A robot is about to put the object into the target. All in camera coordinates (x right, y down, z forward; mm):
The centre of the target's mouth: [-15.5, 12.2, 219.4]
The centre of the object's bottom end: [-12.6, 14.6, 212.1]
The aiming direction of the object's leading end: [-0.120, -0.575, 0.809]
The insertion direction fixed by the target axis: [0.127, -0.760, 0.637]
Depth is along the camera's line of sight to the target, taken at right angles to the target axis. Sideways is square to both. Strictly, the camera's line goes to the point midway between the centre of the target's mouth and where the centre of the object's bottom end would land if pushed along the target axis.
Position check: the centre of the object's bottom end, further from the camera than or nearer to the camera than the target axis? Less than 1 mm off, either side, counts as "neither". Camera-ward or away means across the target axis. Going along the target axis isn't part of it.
Nearer
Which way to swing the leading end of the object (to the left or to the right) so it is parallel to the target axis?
Right
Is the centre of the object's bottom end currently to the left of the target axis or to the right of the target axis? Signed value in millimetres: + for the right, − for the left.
3.0
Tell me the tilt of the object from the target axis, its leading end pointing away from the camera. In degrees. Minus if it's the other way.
17
